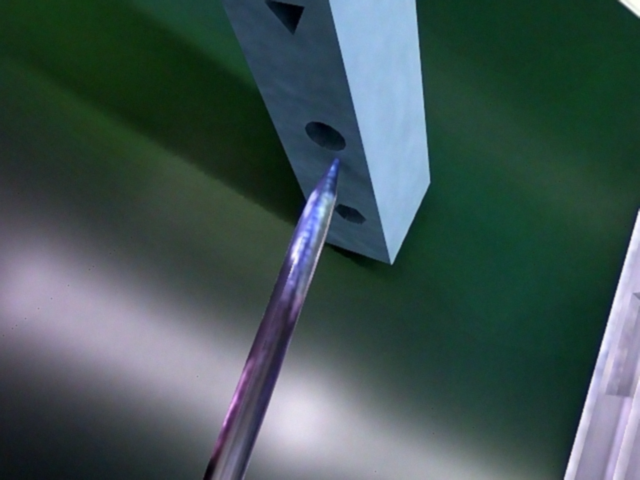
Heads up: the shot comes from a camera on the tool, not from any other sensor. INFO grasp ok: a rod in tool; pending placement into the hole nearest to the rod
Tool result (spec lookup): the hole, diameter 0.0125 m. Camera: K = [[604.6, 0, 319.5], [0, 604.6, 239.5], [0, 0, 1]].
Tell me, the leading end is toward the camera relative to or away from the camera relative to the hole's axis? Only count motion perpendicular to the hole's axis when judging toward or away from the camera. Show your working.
Leading end at (336, 160), hole at (325, 136)
Gap along the axis ≈ 0.5 mm
Pushed straight in, it lands at (337, 159)
Its miss has a component of 13.9 px away from the camera
Scale that way ≈ 1.7 px/mm
Offset = 13.9 / 1.7 = 8.2 mm
Answer: away
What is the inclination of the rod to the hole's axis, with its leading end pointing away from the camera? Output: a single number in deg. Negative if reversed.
7
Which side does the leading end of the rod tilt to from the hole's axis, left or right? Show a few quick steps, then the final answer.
Leading end at (336, 160)
50 mm back along its center line: (280, 316)
If it were straight, that would be at (254, 311)
The difference has a component of 24.3 px right
At about 3.92 px/mm, that's 24.3 / 3.92 = 6.2 mm
Its tail end leans asin(6.2 / 50) = 7° that way, so its leading end points left
Answer: left
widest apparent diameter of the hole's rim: 45 px
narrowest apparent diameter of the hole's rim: 22 px
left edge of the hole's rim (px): (305, 125)
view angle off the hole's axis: 61°
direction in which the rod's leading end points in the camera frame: [0.29, -0.84, 0.45]
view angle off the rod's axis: 56°
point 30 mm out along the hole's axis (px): (275, 226)
